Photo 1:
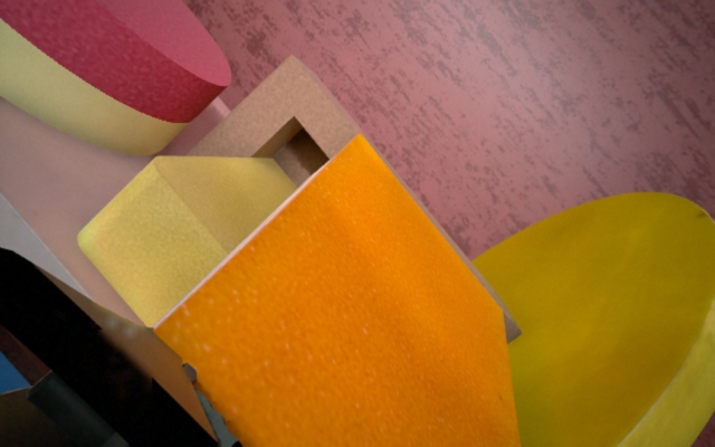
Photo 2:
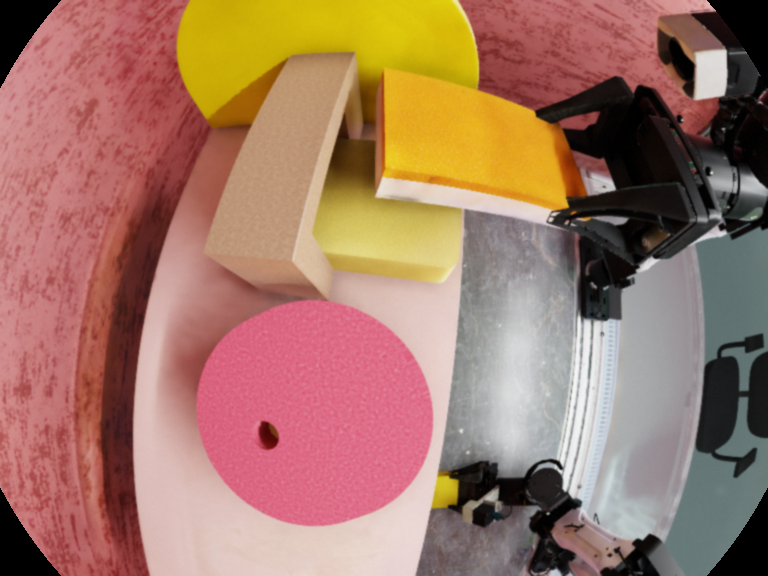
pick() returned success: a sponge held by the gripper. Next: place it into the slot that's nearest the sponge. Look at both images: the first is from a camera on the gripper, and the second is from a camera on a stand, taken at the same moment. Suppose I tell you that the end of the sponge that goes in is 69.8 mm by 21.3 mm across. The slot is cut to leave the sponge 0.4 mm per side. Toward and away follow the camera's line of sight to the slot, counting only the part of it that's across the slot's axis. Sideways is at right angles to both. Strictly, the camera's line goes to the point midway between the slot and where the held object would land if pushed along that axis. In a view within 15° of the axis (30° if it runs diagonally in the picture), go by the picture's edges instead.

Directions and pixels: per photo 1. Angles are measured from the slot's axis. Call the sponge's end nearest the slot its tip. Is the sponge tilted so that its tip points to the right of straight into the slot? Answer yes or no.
yes
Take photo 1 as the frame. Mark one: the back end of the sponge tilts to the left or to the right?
left
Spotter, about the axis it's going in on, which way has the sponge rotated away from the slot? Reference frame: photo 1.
Clockwise
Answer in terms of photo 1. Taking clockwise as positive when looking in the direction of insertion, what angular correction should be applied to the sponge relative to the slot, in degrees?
-1.7°
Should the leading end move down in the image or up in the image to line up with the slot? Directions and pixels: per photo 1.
Up
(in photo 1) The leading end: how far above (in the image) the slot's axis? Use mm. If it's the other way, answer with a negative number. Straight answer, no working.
-6.2
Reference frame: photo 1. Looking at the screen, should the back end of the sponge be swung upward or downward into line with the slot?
upward
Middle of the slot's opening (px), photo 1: (335, 214)
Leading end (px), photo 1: (407, 243)
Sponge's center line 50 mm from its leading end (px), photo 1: (377, 346)
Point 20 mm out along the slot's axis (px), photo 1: (324, 222)
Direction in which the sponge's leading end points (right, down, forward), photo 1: [0.22, -0.39, 0.90]
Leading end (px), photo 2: (379, 124)
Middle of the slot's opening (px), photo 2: (333, 176)
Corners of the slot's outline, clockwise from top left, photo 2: (344, 110), (349, 138), (323, 253), (311, 233)
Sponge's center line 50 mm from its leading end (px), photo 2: (476, 144)
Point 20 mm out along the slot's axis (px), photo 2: (375, 179)
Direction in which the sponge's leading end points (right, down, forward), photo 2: [-0.97, -0.05, -0.22]
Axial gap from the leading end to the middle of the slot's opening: 19.6 mm
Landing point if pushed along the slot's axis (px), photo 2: (337, 122)
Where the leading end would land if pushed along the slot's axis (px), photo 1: (408, 232)
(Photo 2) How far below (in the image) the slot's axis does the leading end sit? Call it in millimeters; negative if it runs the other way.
-26.4
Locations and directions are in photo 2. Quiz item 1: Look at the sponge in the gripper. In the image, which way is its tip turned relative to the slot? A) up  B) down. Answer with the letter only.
A
